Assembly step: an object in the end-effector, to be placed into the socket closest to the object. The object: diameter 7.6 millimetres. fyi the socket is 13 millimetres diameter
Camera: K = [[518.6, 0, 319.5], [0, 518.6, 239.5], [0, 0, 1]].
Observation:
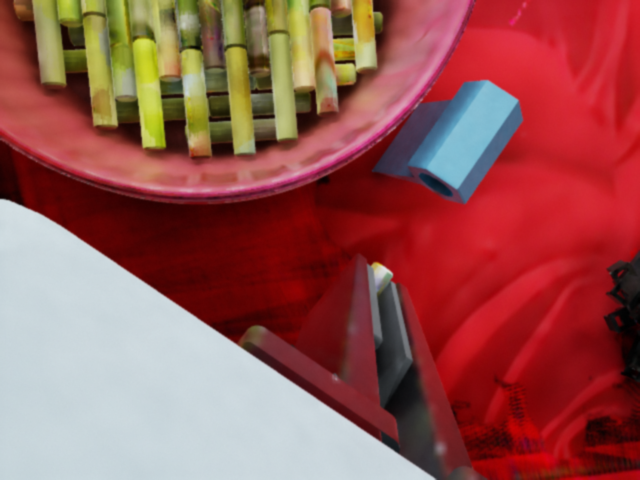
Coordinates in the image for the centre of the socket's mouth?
[435, 184]
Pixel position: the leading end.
[384, 267]
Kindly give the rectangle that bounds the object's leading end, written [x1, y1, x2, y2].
[375, 260, 394, 274]
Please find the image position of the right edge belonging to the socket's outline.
[452, 196]
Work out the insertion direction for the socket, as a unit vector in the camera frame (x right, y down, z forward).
[0.57, -0.82, 0.04]
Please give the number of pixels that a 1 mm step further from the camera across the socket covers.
0.8
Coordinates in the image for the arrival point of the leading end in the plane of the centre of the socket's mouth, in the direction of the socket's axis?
[438, 189]
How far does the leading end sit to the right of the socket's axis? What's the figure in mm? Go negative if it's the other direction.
+1.6
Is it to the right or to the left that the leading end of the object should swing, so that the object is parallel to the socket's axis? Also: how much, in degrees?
left, 1°
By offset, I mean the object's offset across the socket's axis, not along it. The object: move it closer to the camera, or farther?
Closer
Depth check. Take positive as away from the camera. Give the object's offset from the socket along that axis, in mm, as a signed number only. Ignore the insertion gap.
+2.7
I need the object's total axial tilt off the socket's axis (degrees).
2°
